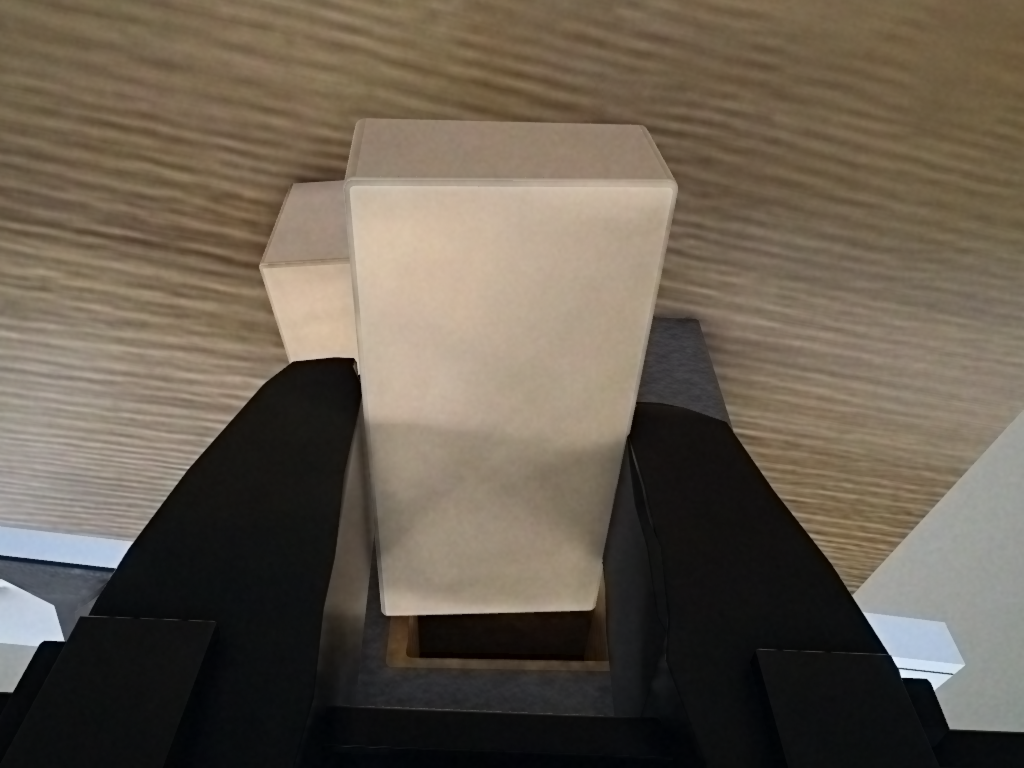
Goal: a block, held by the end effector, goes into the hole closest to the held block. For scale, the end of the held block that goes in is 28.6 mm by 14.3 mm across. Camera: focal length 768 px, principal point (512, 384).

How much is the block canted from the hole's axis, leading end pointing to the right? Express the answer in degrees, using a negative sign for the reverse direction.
0
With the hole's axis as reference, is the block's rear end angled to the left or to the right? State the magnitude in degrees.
0 degrees
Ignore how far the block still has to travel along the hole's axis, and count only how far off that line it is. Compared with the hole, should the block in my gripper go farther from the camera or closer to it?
It should go farther from the camera.
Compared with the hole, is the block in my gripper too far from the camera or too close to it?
It's too close to the camera.
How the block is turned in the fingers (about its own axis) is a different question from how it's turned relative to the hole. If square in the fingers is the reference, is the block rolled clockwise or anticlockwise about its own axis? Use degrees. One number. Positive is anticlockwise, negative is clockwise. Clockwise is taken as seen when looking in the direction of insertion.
6
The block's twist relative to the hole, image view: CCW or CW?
CCW
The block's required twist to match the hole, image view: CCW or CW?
CW
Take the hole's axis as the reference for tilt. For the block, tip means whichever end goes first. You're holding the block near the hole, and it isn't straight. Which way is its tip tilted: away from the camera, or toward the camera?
toward
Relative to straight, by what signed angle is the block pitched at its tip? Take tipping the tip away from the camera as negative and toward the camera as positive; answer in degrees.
+3°
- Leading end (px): (486, 573)
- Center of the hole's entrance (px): (509, 609)
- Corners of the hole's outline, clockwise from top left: (414, 562), (602, 566), (613, 661), (404, 657)
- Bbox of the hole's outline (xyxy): [404, 562, 613, 661]
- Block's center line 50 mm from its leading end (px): (505, 252)
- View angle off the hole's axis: 32 degrees
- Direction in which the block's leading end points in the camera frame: [-0.06, 0.78, 0.62]
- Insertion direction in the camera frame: [-0.05, 0.75, 0.66]
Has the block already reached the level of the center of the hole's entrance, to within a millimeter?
No
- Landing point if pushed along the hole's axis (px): (483, 635)
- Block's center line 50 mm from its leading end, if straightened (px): (500, 267)
